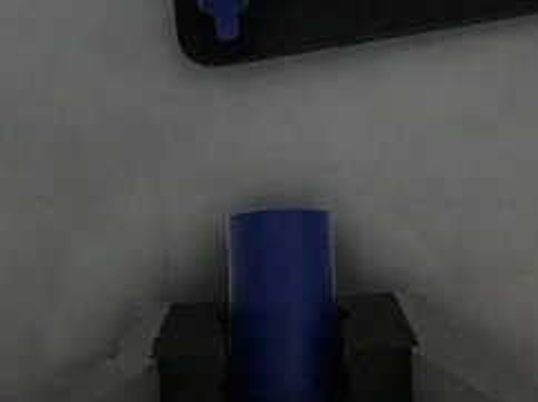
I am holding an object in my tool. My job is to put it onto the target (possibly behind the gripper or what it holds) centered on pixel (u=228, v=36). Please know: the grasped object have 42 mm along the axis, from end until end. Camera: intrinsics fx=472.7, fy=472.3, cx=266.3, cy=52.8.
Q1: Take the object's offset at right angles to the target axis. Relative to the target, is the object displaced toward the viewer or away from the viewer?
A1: Away from the viewer

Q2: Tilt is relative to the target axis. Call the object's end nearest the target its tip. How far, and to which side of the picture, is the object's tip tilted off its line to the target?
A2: 7° to the right

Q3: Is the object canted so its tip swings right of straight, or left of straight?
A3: Right

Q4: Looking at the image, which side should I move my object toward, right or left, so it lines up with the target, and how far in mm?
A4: Left, 4.0 mm

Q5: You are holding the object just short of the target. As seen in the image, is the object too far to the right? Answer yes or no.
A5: Yes

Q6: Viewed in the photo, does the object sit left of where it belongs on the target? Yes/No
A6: No
